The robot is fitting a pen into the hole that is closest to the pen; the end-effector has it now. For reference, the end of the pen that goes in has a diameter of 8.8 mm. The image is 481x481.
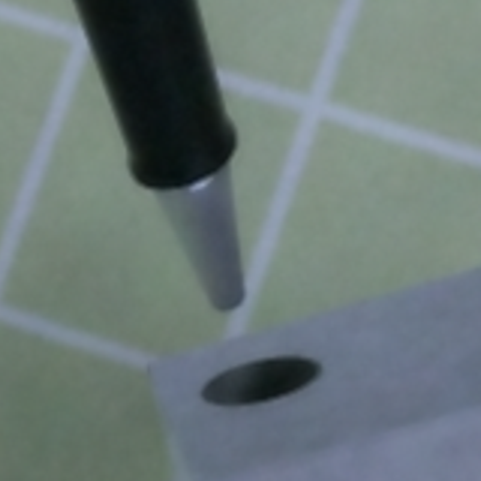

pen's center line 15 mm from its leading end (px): [184, 158]
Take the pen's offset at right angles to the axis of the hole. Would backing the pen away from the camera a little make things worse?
No
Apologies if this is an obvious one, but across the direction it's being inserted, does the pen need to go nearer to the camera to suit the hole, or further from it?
further
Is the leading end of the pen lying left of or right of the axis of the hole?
left
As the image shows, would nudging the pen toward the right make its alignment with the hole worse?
No
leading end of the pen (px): [228, 300]
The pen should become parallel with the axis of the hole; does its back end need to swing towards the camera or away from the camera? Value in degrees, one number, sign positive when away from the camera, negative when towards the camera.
24
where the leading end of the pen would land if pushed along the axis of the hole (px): [249, 392]
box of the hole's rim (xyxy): [206, 358, 316, 404]
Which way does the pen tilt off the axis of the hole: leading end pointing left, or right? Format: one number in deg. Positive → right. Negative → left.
3
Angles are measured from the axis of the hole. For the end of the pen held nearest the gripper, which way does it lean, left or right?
left
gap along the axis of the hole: 8.8 mm
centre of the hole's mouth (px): [260, 380]
